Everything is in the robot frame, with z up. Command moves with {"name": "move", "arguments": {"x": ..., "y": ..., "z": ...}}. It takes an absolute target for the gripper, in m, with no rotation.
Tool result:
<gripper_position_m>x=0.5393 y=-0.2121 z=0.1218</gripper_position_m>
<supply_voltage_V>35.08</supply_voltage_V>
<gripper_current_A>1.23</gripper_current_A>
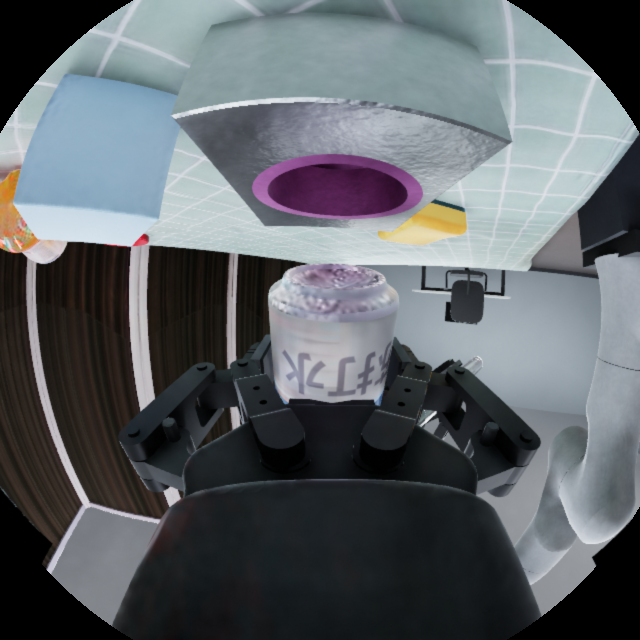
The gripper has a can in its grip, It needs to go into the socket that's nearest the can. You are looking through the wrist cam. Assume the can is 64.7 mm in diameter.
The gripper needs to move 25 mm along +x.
{"name": "move", "arguments": {"x": 0.5643, "y": -0.2121, "z": 0.1218}}
